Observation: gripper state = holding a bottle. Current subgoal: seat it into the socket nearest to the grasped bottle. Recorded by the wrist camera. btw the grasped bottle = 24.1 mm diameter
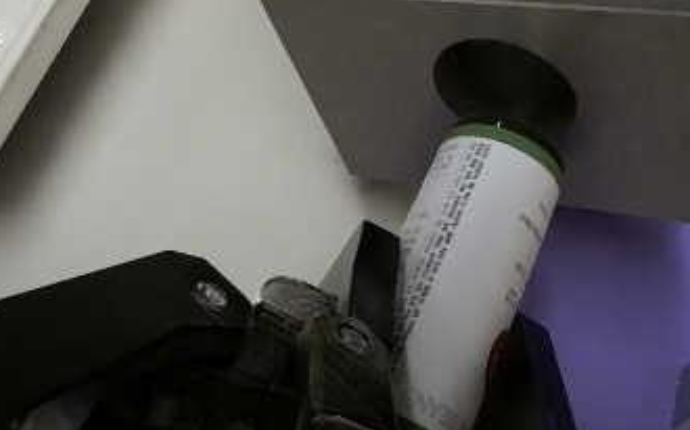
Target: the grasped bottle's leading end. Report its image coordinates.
(510,145)

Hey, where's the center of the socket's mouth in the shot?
(503,93)

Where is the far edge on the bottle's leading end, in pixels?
(499,171)

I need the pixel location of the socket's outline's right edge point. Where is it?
(574,122)

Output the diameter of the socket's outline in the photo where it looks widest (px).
152

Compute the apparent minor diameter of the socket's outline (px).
93

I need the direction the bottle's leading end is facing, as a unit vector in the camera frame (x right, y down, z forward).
[0.35, -0.79, 0.51]

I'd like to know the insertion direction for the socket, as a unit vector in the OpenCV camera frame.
[0.31, -0.74, 0.59]

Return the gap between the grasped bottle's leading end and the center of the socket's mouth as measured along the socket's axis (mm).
4.3

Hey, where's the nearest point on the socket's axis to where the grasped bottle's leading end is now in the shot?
(496,110)

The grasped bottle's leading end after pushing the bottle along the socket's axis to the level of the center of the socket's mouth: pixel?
(516,128)

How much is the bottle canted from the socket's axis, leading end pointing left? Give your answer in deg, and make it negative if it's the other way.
-1

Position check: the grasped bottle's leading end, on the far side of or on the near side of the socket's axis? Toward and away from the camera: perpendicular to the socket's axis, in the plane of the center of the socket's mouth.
Far side

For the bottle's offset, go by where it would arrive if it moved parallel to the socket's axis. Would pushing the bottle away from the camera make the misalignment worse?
Yes

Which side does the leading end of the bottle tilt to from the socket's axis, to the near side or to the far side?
Near side

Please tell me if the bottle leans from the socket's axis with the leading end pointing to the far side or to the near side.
Near side
